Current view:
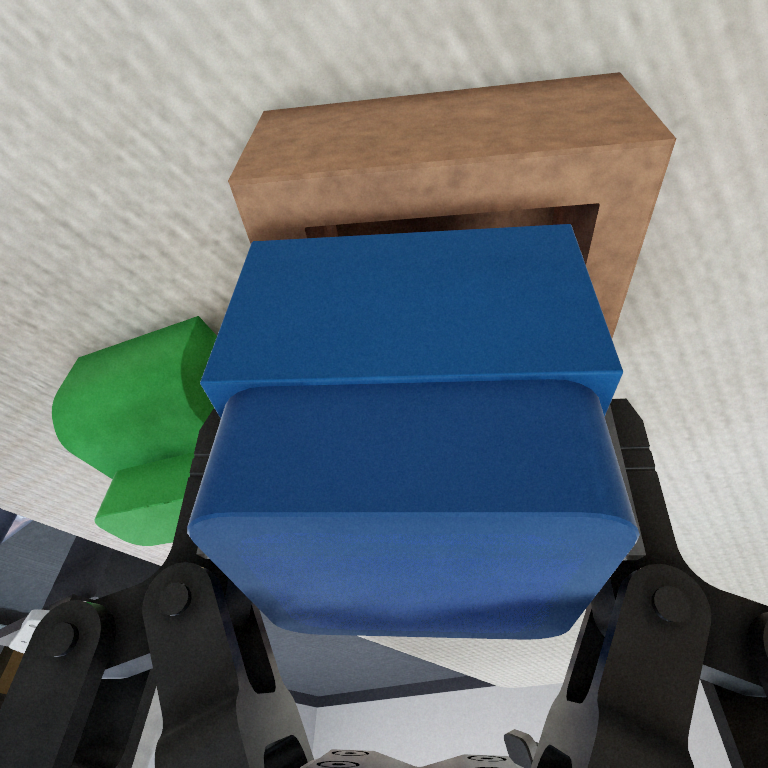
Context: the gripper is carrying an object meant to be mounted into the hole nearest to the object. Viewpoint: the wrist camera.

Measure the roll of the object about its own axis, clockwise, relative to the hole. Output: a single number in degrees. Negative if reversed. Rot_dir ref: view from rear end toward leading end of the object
1

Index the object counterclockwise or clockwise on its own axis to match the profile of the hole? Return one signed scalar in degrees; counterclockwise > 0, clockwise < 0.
1

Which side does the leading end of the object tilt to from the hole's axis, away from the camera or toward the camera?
toward

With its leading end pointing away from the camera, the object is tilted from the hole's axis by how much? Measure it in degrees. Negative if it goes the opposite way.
-2

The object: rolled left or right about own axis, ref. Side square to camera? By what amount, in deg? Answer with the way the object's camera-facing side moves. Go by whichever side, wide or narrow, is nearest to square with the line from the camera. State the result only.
left, 3°

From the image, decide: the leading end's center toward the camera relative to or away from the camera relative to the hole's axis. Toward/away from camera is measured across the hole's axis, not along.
toward
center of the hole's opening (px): (449, 325)
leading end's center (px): (413, 345)
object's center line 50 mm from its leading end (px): (412, 545)
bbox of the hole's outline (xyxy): [304, 203, 600, 406]
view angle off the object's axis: 46°
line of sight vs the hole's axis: 42°
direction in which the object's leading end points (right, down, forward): [0.04, -0.77, 0.64]
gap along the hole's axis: 12.9 mm
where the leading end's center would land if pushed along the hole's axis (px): (413, 310)
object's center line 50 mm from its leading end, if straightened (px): (414, 542)
